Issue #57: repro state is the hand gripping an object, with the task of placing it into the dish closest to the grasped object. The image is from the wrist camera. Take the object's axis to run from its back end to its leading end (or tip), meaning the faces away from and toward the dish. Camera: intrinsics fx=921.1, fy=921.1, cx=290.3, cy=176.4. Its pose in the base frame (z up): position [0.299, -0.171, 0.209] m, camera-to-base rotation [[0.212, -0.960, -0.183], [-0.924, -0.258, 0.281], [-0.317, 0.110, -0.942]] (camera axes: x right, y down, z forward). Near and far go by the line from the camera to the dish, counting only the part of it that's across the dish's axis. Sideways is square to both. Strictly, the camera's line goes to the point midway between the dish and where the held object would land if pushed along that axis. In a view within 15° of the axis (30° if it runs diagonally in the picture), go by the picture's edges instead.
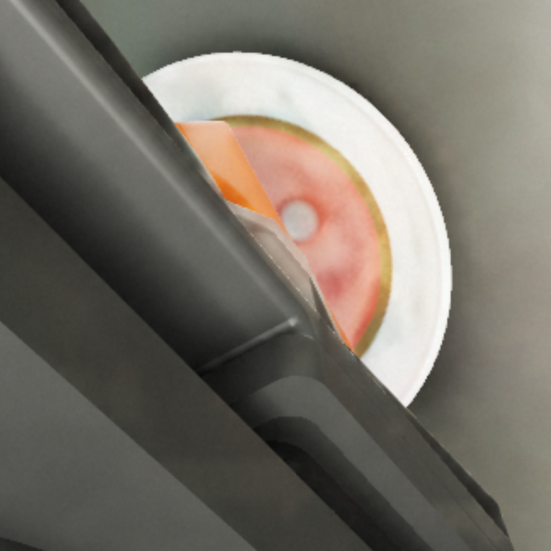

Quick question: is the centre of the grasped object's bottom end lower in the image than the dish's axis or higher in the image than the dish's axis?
Lower

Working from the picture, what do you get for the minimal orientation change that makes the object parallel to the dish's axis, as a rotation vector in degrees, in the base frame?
[-4, -4, 0]

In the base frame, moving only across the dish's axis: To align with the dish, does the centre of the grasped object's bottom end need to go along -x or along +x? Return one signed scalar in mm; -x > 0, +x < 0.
-2

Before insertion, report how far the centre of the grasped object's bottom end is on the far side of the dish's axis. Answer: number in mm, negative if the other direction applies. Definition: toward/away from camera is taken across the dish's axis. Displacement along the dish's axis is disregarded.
0

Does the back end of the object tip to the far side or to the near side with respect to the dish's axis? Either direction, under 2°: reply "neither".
Near side

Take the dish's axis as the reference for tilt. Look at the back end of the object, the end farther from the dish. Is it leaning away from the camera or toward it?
Toward it

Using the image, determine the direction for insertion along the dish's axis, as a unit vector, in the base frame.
[0.00, 0.00, -1.00]

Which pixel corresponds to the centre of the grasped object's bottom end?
(238, 285)

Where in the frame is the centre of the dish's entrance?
(235, 268)

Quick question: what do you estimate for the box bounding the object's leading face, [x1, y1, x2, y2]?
[108, 118, 376, 449]

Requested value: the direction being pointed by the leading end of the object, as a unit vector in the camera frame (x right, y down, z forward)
[0.23, -0.07, 0.97]

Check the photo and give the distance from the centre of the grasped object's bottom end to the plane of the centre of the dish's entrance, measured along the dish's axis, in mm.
3

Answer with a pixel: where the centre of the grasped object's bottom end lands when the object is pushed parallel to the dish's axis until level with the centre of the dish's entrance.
(243, 282)

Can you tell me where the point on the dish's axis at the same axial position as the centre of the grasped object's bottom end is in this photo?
(230, 271)
